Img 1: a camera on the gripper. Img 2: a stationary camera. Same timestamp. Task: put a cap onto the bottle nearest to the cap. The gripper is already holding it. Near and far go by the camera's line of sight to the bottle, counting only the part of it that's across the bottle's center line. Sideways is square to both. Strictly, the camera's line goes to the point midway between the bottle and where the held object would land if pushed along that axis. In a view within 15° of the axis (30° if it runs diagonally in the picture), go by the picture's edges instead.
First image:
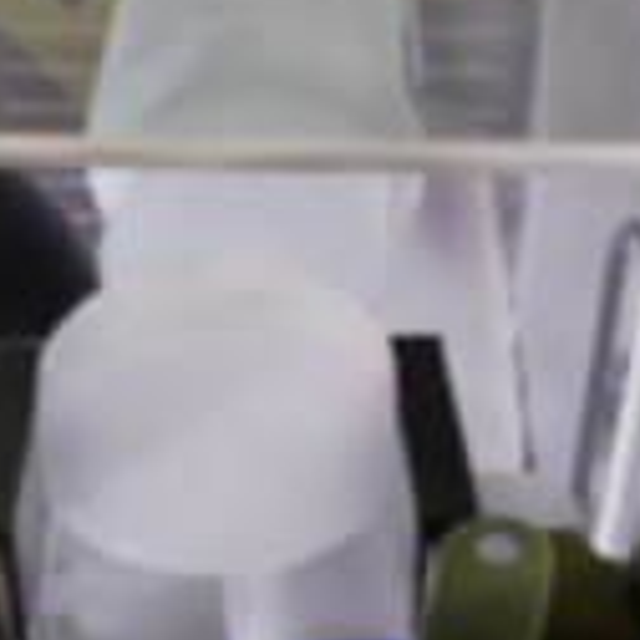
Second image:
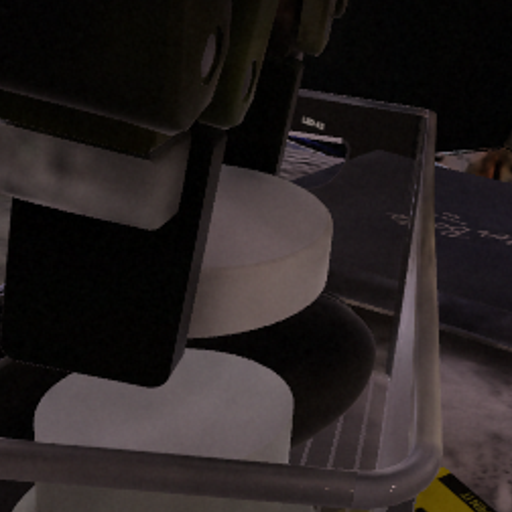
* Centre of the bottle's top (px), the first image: (243, 273)
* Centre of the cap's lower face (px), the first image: (217, 398)
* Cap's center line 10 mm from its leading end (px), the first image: (218, 453)
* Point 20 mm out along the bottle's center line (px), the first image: (234, 370)
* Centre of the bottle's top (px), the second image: (173, 402)
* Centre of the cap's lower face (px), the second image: (184, 265)
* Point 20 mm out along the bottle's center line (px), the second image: (179, 297)
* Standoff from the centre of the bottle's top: 25.2 mm
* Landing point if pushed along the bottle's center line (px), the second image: (175, 396)
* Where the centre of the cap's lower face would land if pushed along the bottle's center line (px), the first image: (229, 273)
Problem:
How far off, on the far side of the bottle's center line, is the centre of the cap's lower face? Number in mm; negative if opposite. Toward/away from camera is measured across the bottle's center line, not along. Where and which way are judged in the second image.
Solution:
1.9
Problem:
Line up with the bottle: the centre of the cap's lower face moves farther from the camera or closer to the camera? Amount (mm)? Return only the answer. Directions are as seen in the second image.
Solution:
Closer, 1.9 mm
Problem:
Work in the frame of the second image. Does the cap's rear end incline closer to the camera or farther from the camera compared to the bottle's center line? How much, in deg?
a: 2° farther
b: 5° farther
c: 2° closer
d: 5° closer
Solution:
d
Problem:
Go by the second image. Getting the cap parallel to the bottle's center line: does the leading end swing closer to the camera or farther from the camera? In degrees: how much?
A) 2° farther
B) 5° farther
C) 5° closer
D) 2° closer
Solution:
C
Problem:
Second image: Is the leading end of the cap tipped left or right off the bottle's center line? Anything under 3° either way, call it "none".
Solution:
none
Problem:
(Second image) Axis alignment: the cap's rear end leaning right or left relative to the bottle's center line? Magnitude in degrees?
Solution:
Left, 1°
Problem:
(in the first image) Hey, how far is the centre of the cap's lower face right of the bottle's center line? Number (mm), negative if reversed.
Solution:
-1.9
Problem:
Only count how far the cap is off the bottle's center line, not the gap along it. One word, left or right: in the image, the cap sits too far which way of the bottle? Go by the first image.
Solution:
left
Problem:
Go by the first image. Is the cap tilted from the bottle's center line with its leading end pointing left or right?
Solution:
Left
